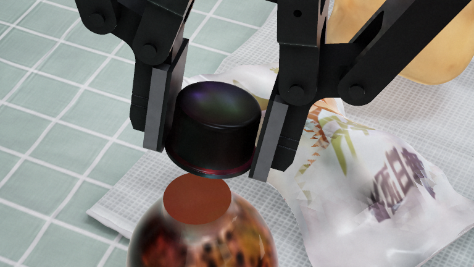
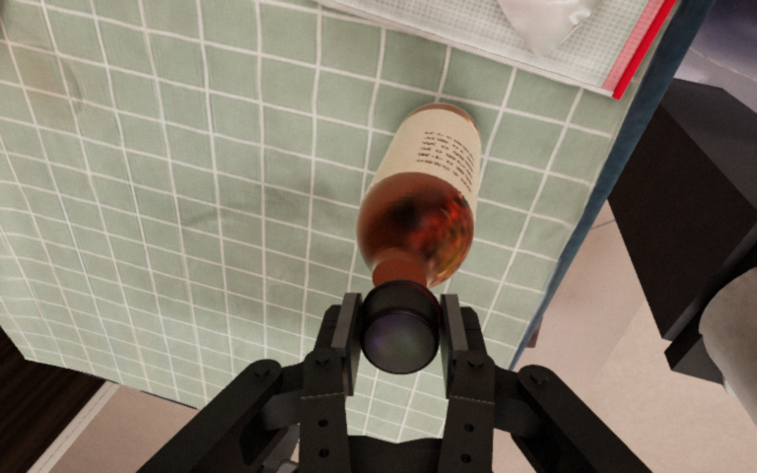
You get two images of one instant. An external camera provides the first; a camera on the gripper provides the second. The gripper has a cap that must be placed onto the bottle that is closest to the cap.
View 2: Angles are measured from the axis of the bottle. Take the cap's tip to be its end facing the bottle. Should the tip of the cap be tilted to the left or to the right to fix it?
The tip should be tilted to the right.
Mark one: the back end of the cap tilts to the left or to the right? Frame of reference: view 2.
right
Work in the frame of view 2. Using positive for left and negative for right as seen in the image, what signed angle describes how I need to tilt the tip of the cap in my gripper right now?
-5°
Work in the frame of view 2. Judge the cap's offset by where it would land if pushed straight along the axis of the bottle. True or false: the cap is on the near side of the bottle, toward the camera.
True
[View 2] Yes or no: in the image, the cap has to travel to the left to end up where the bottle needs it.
Yes
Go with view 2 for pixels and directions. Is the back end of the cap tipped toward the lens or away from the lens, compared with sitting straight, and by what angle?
Toward the lens, 14°
